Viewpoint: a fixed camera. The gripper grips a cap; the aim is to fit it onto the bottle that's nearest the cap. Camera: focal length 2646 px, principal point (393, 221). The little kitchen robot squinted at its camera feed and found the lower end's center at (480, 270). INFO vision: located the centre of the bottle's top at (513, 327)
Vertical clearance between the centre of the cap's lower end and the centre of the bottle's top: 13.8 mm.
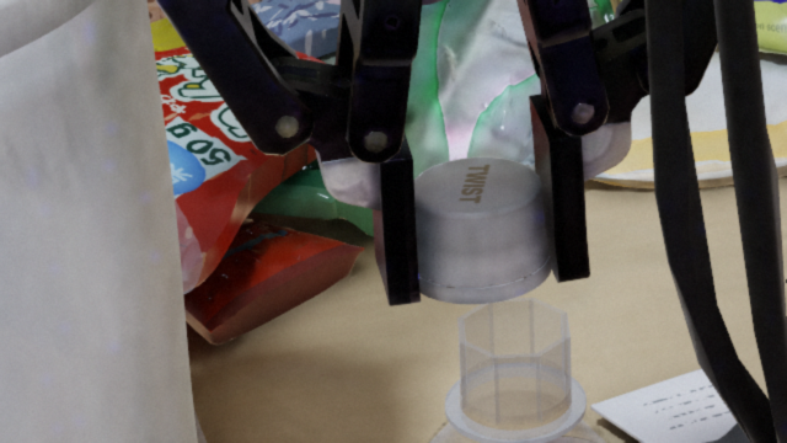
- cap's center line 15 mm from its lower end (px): (475, 210)
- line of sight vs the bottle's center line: 58 degrees
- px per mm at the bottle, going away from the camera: 2.4
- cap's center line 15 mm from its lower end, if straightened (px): (478, 212)
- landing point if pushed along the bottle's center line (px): (482, 322)
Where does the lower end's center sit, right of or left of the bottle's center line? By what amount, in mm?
7.1 mm left
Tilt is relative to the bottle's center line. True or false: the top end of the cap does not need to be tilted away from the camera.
True
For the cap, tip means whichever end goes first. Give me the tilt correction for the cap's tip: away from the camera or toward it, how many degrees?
Away from the camera, 3°
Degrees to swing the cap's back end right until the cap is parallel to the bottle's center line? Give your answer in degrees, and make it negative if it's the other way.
2
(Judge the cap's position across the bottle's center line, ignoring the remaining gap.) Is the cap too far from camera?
Yes
